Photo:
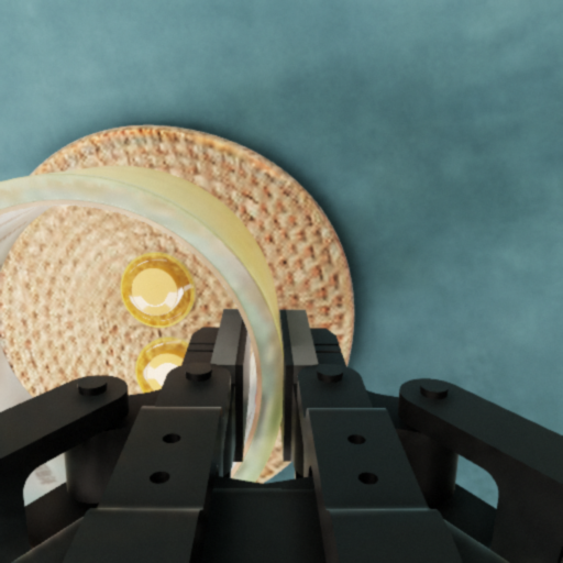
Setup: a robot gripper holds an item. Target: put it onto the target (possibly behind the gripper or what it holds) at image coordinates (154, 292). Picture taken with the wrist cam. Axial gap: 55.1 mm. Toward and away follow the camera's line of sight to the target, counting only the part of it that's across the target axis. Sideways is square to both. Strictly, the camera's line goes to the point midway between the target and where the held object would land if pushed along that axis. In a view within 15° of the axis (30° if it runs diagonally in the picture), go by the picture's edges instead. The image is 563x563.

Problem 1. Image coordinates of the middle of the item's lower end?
x=127, y=318
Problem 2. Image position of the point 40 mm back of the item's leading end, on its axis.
x=91, y=365
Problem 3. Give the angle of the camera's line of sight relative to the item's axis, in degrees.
20°
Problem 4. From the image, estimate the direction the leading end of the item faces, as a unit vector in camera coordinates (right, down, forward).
[-0.04, -0.22, 0.98]
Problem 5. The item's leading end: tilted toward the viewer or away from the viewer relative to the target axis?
Away
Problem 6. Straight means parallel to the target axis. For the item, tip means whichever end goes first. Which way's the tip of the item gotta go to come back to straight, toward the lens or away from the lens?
Toward
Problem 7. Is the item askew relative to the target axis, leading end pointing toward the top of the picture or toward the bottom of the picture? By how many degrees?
Up, 7°
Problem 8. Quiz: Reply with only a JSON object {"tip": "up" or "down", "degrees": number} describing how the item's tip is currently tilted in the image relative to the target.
{"tip": "up", "degrees": 7}
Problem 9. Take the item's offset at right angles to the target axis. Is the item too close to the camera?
Yes.
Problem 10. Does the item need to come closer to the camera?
No.
